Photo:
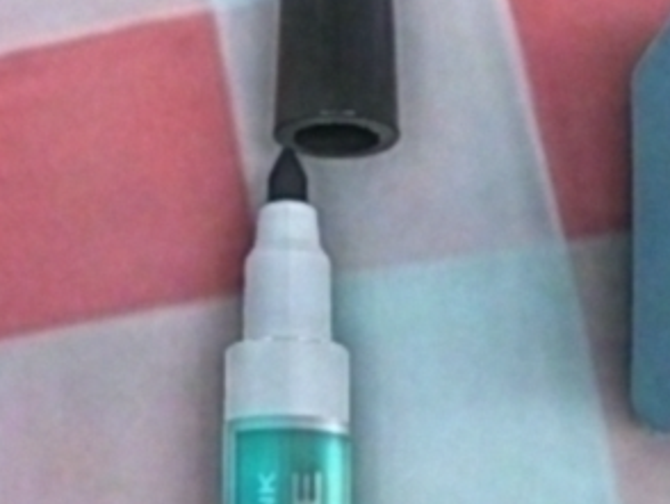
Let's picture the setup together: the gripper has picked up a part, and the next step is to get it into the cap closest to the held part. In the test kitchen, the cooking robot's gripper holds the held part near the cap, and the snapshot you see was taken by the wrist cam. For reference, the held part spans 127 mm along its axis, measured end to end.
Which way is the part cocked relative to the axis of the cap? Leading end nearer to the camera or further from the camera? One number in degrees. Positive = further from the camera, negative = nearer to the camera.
1

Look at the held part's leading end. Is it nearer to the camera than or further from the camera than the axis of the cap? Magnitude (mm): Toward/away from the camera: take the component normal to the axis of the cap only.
Further, 0.1 mm

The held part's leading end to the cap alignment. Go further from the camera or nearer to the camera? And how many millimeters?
Nearer, 0.1 mm
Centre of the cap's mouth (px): (336, 138)
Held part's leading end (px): (287, 148)
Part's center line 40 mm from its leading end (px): (286, 461)
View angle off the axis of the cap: 69°
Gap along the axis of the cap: 1.4 mm
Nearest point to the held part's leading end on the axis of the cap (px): (336, 148)
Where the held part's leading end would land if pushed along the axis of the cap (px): (287, 137)
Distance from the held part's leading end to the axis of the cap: 6.1 mm
